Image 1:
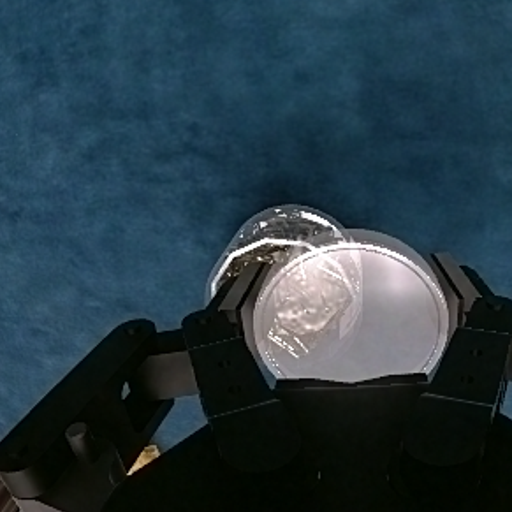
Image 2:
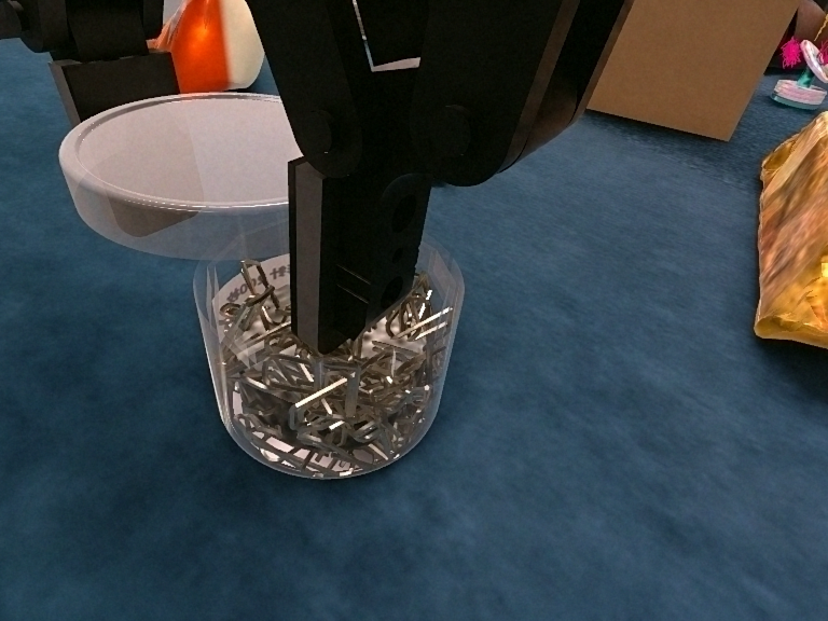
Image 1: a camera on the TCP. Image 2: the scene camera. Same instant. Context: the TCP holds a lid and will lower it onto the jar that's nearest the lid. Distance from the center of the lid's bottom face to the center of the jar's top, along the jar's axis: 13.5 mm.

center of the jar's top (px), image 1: (282, 308)
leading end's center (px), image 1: (350, 317)
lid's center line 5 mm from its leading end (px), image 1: (350, 326)
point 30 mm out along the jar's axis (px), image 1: (268, 358)
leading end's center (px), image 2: (238, 181)
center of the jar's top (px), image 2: (334, 274)
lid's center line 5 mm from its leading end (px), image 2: (235, 157)
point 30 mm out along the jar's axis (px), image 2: (336, 130)
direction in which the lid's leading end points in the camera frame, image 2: [-0.10, 0.77, 0.63]
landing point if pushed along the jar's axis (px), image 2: (245, 238)
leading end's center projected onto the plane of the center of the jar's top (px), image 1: (350, 297)
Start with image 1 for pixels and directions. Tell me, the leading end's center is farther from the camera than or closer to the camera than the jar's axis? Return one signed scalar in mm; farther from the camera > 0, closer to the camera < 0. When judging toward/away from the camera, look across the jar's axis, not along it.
-8
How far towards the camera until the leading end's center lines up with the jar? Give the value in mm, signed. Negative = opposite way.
-8
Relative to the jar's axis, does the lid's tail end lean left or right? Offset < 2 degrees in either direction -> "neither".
neither
